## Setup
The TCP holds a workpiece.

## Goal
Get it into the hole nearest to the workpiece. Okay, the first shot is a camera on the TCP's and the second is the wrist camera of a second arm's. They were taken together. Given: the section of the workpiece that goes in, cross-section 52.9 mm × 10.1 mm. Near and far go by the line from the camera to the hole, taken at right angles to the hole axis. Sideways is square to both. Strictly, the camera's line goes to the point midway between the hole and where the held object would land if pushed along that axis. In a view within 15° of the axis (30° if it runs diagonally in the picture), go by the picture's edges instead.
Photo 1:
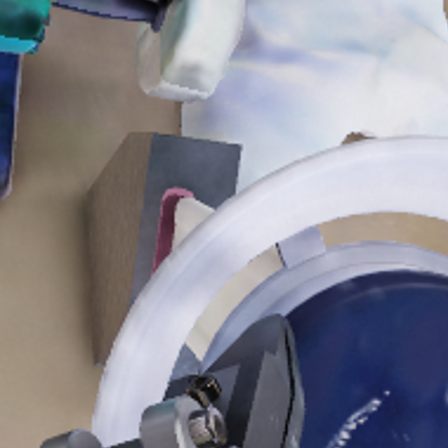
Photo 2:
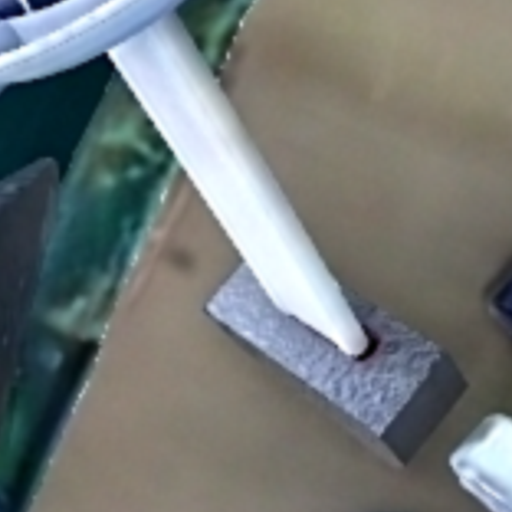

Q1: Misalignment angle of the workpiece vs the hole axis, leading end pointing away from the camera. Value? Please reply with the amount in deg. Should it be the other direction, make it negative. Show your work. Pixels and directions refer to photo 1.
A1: Leading end at (179,257)
50 mm back along its center line: (210,284)
If it were straight, that would be at (224,276)
The difference has a component of 9.5 px closer to the camera
At about 2.42 px/mm, that's 9.5 / 2.42 = 3.9 mm
Its tail end leans asin(3.9 / 50) = 4° that way, so its leading end points farther from the camera
=> 4

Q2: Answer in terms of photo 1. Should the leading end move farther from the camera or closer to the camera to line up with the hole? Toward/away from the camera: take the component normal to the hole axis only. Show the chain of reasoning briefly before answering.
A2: Photo 1: leading end at (179,257), hole at (170,258)
Photo 2: leading end at (320,322), hole at (326,319)
Let g be the gap along the axis, d the offset away from photo 1's camera, and s the offset downward in photo 1
s ≈ -1.8 mm
In photo 1 it looks 3.3 mm out along the axis: 0.36 g + 0.93 d + 0.01 s = 3.3
In photo 2 it looks 0.6 mm out along the axis: 0.6 g + 0.02 d + 0.8 s = 0.6
Solving: g = 3.3 mm, d = 2.3 mm
=> closer
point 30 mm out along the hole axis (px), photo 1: (195,268)
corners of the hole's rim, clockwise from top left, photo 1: (164,192), (193,196), (176,322), (147,319)
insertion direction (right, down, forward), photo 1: [-0.25, -0.12, 0.96]
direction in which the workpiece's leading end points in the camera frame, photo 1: [-0.14, -0.18, 0.97]
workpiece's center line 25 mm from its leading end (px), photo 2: (297,285)
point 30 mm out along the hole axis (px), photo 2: (297,283)
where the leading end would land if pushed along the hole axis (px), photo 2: (324,326)
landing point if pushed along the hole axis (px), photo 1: (176,256)

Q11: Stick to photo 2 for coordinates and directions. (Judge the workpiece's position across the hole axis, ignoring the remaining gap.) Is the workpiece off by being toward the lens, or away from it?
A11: Toward the lens, 1.7 mm.

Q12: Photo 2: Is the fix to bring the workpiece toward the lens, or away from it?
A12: Away from the lens, 1.7 mm.

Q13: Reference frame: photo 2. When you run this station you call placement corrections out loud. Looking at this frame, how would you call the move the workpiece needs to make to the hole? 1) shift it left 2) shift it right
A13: 2

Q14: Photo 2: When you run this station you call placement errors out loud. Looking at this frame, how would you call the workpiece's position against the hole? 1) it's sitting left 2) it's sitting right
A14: 1
